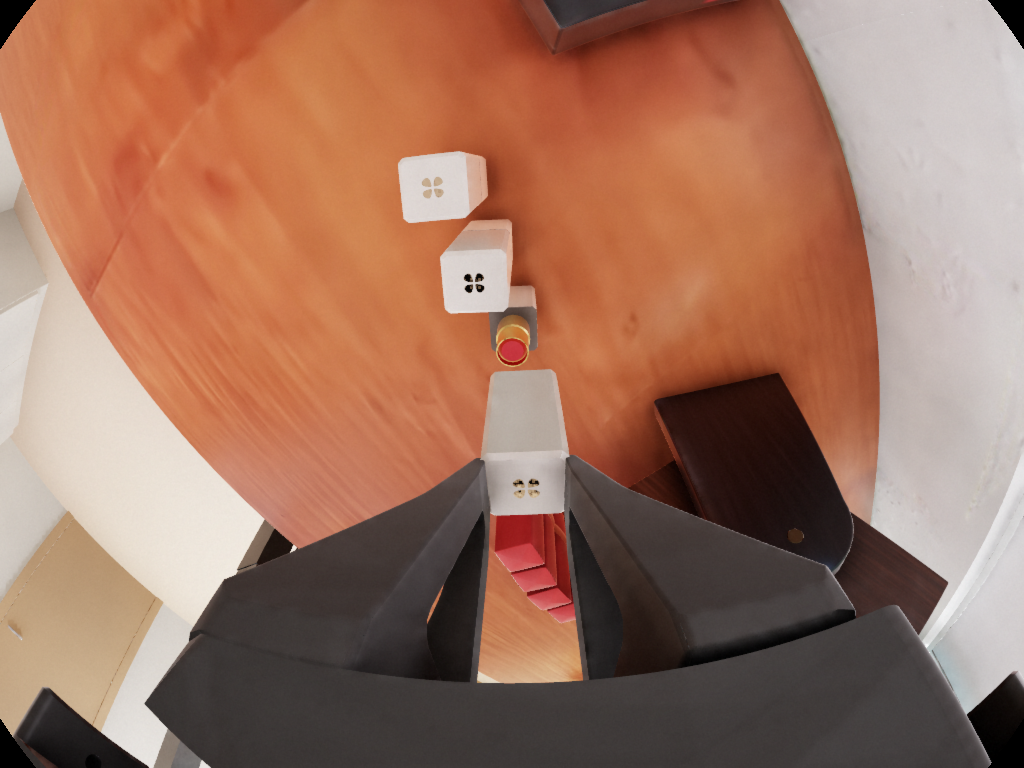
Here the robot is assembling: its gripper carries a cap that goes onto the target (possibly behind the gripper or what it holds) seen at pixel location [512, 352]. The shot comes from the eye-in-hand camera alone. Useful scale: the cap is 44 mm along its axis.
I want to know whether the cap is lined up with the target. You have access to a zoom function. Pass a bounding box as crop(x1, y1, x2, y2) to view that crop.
crop(400, 280, 650, 530)
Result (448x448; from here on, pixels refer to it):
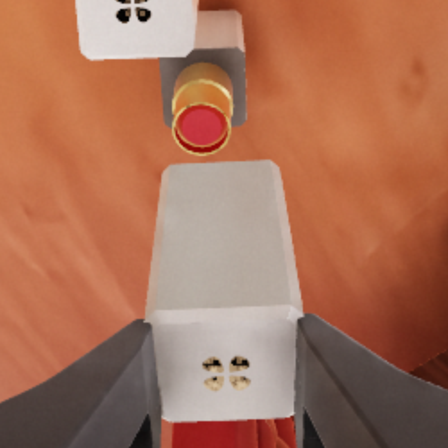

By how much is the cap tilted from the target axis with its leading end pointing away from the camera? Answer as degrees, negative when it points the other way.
1

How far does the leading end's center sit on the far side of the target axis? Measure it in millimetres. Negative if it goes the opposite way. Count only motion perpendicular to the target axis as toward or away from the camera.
2

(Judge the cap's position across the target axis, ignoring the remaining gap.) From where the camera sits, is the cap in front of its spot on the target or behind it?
behind

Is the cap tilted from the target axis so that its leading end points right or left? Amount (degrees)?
0°

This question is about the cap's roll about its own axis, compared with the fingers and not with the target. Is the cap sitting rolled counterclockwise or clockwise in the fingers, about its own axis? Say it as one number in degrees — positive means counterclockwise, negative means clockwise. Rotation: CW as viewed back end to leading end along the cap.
0
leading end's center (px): (223, 213)
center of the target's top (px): (201, 129)
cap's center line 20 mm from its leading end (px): (224, 275)
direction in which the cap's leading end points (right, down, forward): [0.01, -0.48, 0.88]
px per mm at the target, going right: 4.5

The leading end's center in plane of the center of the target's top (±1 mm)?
no
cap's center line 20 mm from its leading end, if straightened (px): (223, 276)
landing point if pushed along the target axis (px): (222, 137)
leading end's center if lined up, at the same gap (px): (198, 203)
